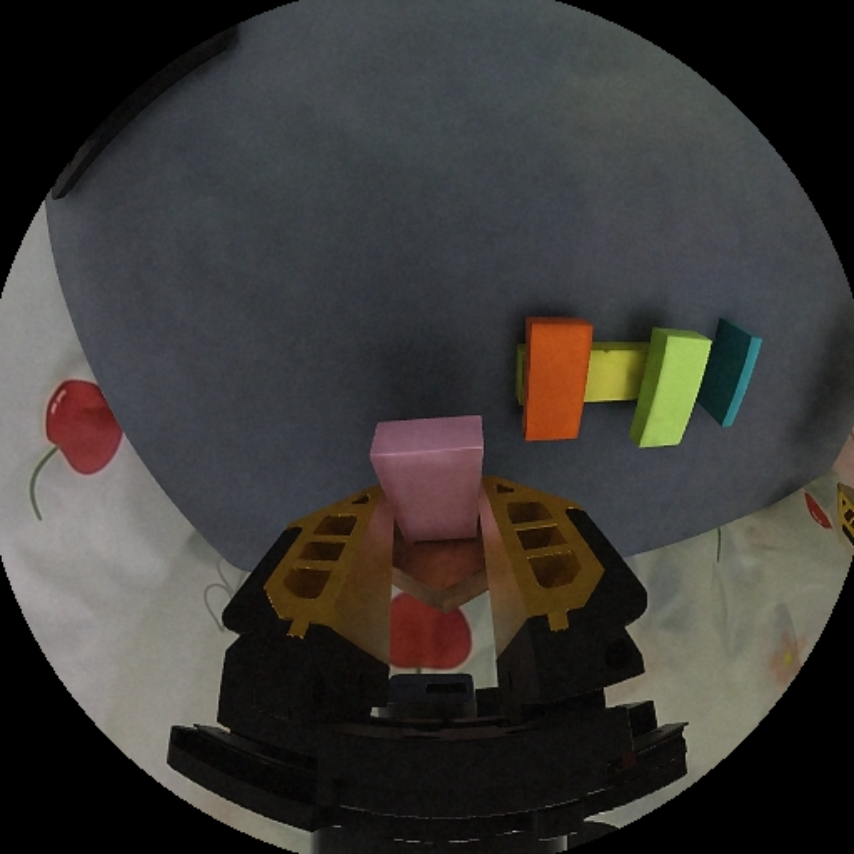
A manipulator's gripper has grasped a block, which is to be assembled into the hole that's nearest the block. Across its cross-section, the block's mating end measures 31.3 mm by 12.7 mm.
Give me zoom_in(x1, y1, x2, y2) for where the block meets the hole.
zoom_in(340, 350, 570, 580)
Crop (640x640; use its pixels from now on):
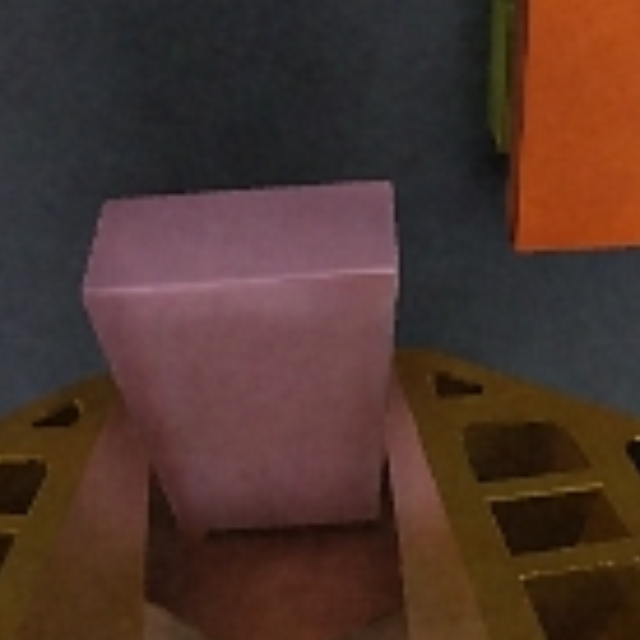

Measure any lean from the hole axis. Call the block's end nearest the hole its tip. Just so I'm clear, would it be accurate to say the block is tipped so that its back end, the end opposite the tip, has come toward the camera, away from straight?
Yes

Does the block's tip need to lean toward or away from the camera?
It needs to lean toward the camera.

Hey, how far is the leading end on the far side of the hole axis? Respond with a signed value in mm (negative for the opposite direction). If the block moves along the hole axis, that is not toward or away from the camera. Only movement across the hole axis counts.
0.3

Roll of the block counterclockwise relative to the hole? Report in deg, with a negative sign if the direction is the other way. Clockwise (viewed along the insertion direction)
2

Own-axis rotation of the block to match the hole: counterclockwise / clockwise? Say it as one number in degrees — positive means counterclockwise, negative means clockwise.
-2

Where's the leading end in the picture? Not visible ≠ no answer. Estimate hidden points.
(280, 494)

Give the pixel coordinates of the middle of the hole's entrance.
(283, 501)

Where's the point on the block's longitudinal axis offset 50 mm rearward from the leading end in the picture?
(253, 306)

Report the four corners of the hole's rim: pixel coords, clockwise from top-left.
(186, 468), (383, 461), (388, 533), (177, 539)

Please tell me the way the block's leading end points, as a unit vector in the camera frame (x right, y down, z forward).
[0.10, 0.68, 0.73]

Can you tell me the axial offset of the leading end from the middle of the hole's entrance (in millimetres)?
1.7 mm

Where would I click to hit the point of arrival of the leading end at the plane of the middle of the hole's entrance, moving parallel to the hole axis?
(281, 500)

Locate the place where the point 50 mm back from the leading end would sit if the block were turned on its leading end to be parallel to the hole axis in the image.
(242, 247)
